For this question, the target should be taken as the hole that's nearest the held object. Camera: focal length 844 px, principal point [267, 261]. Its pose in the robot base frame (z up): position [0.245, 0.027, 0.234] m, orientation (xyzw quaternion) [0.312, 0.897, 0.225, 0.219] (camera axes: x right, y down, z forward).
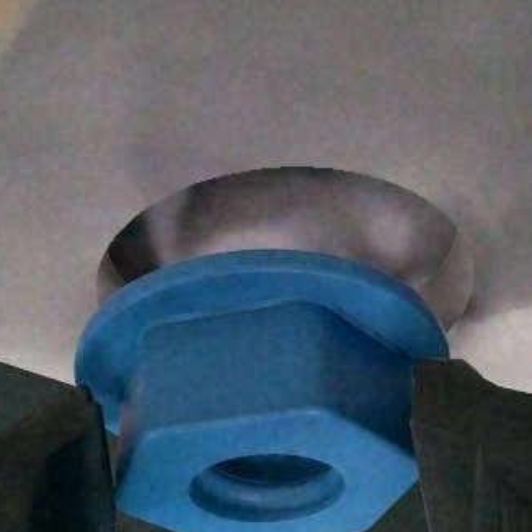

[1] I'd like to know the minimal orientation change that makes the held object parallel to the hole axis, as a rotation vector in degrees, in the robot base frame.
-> [-1, 1, 0]
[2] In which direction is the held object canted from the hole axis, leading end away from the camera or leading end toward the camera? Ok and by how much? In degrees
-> away, 1°
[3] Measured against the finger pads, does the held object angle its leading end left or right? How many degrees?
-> 0°
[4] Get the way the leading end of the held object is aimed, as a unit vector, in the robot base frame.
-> [0.01, -0.39, -0.92]
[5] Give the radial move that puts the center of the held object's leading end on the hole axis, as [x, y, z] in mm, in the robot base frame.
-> [-3.8, -0.4, 0.2]
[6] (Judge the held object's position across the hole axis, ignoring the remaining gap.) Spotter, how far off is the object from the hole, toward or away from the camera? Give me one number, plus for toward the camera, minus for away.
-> -3 mm
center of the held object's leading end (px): [262, 364]
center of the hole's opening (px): [285, 299]
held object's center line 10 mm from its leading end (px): [266, 462]
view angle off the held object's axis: 57°
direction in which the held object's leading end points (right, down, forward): [-0.03, -0.77, 0.64]
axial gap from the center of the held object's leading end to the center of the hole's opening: 5 mm
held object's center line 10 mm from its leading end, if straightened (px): [266, 463]
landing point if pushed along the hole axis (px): [260, 318]
